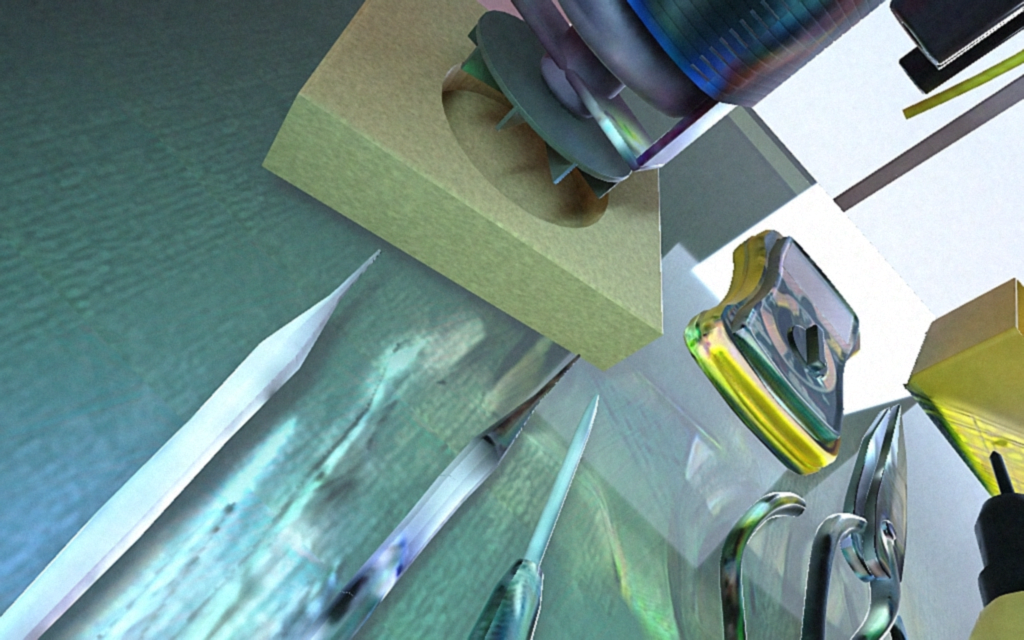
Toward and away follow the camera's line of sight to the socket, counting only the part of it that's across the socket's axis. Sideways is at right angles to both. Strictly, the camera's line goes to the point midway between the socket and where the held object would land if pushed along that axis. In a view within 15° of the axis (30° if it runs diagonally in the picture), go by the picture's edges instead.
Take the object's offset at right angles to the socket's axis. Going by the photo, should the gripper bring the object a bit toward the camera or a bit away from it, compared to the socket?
A bit toward the camera, 4.6 mm.

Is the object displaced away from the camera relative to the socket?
Yes

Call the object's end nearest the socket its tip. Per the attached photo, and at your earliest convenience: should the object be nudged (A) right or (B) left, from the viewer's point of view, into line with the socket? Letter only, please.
A

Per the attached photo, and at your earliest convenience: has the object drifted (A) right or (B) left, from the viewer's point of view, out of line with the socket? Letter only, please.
B

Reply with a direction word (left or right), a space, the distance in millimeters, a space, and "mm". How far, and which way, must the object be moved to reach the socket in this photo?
right 3.3 mm

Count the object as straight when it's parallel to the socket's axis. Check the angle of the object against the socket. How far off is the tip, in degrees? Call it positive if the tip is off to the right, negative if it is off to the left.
-2.6°

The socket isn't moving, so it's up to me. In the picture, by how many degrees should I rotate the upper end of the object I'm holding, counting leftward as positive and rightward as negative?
2.6°

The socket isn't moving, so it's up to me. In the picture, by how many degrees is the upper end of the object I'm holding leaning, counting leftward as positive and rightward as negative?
-2.6°

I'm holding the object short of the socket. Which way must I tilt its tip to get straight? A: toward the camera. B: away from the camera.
B

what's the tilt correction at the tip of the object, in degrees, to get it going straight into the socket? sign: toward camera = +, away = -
-6.1°
